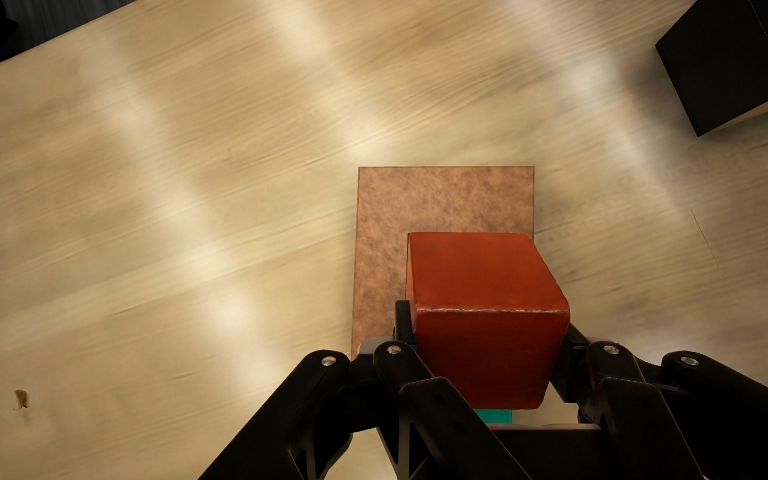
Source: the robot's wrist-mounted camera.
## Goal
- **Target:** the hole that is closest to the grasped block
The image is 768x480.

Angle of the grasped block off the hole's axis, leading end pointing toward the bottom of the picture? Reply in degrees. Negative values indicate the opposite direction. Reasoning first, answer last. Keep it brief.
Leading end at [461, 278]
50 mm back along its center line: [484, 365]
If it were straight, that would be at [468, 282]
The difference has a component of 86.7 px toward the bottom of the picture
At about 2.98 px/mm, that's 86.7 / 2.98 = 29.1 mm
Its back end leans asin(29.1 / 50) = 36° that way, so its leading end points toward the top of the picture
=> -36

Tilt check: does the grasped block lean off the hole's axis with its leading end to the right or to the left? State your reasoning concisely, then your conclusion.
Leading end at [461, 278]
50 mm back along its center line: [484, 365]
If it were straight, that would be at [468, 282]
The difference has a component of 16.5 px to the right
At about 3.02 px/mm, that's 16.5 / 3.02 = 5.5 mm
Its back end leans asin(5.5 / 50) = 6° that way, so its leading end points to the left
=> left

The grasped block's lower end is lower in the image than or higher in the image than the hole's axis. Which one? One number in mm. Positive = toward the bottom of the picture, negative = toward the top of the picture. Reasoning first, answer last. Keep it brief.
Leading end at [461, 278], hole at [451, 279]
Gap along the axis ≈ 41.6 mm
Pushed straight in, it lands at [458, 276]
Its miss has a component of 2.4 px toward the top of the picture
Scale that way ≈ 1.79 px/mm
Offset = 2.4 / 1.79 = 1.3 mm
=> -1.3

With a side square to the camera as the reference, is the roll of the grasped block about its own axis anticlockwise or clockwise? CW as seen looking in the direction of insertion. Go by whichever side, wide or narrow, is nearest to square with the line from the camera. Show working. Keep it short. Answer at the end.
Across its leading end, its midline runs from [406, 277] to [517, 279]
Square to the camera, that would run from [408, 291] to [517, 265]
So it's rolled about 18° clockwise
=> clockwise

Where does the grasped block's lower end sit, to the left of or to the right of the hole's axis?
right

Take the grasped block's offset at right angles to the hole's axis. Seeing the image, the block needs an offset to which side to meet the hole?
The left

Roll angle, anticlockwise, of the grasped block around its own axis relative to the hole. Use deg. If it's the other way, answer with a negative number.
-1
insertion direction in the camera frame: [0.15, 0.07, 0.99]
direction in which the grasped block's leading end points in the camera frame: [0.01, -0.52, 0.85]
